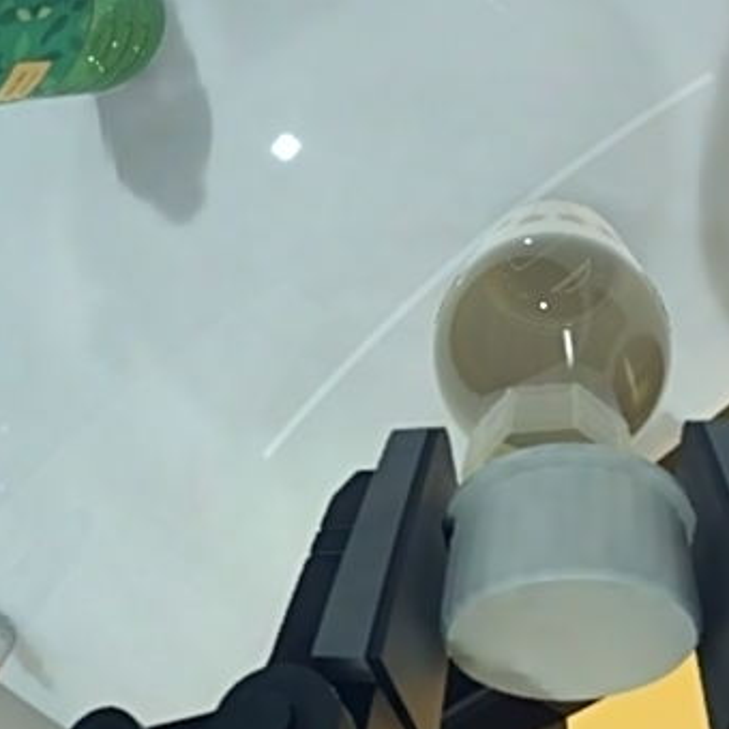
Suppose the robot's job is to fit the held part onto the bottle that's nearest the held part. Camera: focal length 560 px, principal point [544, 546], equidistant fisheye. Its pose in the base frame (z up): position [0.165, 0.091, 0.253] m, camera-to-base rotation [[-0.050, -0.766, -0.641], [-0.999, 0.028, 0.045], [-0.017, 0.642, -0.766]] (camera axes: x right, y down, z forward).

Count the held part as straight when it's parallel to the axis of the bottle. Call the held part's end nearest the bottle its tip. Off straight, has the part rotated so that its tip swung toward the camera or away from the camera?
Toward the camera
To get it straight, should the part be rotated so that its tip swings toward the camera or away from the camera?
Away from the camera
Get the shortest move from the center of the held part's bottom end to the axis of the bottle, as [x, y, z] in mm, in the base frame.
[-0.1, 2.5, 0.0]
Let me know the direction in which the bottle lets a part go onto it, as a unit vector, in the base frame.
[0.00, 0.00, -1.00]
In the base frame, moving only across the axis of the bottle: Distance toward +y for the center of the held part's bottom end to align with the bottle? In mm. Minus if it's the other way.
2.5
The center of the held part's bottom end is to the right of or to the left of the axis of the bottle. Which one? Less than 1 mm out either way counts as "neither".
right
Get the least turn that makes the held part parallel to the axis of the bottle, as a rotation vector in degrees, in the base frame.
[0, 11, 0]
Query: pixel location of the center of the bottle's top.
[550, 497]
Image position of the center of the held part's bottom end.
[568, 540]
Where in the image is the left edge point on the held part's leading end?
[442, 541]
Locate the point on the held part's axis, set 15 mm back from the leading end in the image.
[571, 642]
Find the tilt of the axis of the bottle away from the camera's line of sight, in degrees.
35°
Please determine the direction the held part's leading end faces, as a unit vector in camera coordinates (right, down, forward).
[0.00, -0.78, 0.63]
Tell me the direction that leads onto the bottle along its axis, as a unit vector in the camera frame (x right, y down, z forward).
[0.02, -0.64, 0.77]
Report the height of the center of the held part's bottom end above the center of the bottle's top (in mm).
9.9 mm
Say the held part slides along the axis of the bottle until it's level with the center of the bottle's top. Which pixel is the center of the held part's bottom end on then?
[567, 496]
